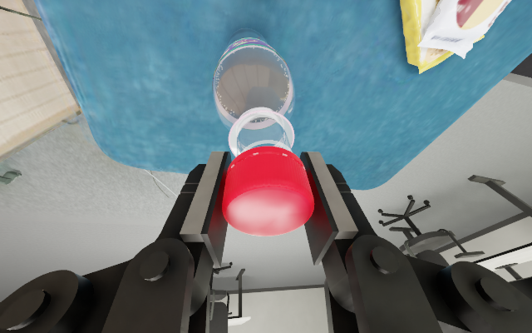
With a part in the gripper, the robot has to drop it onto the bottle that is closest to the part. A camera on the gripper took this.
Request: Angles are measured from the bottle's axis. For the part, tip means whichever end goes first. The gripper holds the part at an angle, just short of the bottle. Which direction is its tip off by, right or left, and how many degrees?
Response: Right, 3 degrees

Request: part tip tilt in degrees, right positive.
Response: 3

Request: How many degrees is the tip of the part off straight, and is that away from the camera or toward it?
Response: 3°, away from the camera

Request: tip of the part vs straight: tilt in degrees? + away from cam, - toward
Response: +3°

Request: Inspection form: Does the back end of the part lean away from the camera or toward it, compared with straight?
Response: The back end leans 3° toward the camera.

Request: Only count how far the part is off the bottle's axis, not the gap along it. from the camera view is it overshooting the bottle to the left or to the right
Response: to the left
